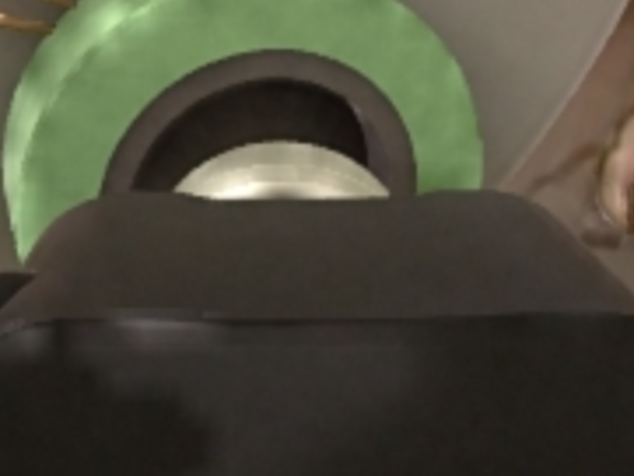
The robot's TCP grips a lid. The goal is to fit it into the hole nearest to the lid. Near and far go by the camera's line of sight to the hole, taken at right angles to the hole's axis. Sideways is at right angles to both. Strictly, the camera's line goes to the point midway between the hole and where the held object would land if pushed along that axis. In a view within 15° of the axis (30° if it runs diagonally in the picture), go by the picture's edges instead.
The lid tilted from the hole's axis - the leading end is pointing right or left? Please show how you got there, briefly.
Leading end at x=279, y=257
10 mm back along its center line: x=281, y=286
If it were straight, that would be at x=297, y=283
The difference has a component of 14.8 px left
At about 5.74 px/mm, that's 14.8 / 5.74 = 2.6 mm
Its back end leans asin(2.6 / 10) = 15° that way, so its leading end points right
So: right
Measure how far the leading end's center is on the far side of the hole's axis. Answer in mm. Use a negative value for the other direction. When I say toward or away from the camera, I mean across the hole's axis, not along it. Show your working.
Leading end at x=279, y=257, hole at x=263, y=208
Gap along the axis ≈ 10.2 mm
Pushed straight in, it lands at x=263, y=233
Its miss has a component of 20.6 px to the far side
Scale that way ≈ 4.55 px/mm
Offset = 20.6 / 4.55 = 4.5 mm
So: 4.5
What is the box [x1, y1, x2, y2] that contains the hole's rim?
[126, 78, 391, 327]
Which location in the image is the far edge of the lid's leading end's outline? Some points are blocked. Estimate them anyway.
x=340, y=348
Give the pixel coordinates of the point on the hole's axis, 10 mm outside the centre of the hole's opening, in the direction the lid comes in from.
x=279, y=231
